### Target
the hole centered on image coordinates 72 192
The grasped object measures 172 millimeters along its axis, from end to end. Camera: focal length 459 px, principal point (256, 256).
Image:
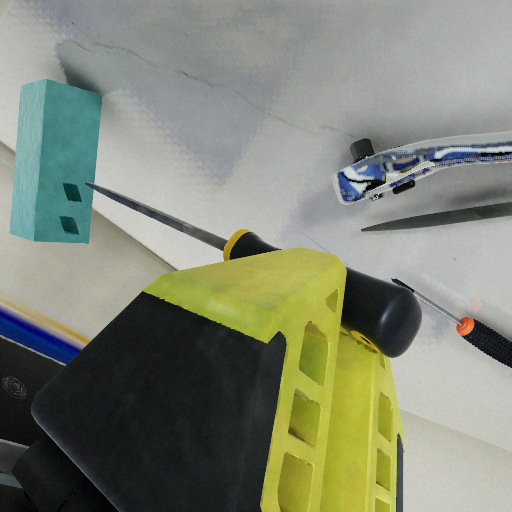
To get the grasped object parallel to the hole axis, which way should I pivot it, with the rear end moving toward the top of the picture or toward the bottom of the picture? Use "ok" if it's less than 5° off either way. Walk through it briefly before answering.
Leading end at (85, 182)
50 mm back along its center line: (137, 206)
If it were straight, that would be at (143, 188)
The difference has a component of 18.6 px toward the bottom of the picture
At about 2.51 px/mm, that's 18.6 / 2.51 = 7.4 mm
Its rear end leans asin(7.4 / 50) = 9° that way, so its leading end points toward the top of the picture
Answer: Up

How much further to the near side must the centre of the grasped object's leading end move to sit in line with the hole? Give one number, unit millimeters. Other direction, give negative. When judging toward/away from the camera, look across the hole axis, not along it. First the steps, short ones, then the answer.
Leading end at (85, 182), hole at (72, 192)
Gap along the axis ≈ 24.6 mm
Pushed straight in, it lands at (63, 180)
Its miss has a component of 9.3 px to the near side
Scale that way ≈ 1.92 px/mm
Offset = 9.3 / 1.92 = 4.8 mm
Answer: -4.8

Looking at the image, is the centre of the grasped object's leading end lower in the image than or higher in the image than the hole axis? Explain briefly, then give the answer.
Leading end at (85, 182), hole at (72, 192)
Gap along the axis ≈ 24.6 mm
Pushed straight in, it lands at (63, 180)
Its miss has a component of 10.8 px toward the top of the picture
Scale that way ≈ 1.95 px/mm
Offset = 10.8 / 1.95 = 5.5 mm
Answer: Higher

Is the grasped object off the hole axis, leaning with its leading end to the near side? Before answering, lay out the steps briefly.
If it were straight, the grasped object would be seen about 26° from end-on
It's seen about 25° from end-on
Its rear end leans 26 - 25 = 1° to the near side, so its leading end points to the far side
Answer: No
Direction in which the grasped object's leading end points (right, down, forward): [-0.67, -0.30, 0.68]
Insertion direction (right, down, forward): [-0.71, -0.15, 0.68]
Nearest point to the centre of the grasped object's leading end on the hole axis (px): (94, 195)
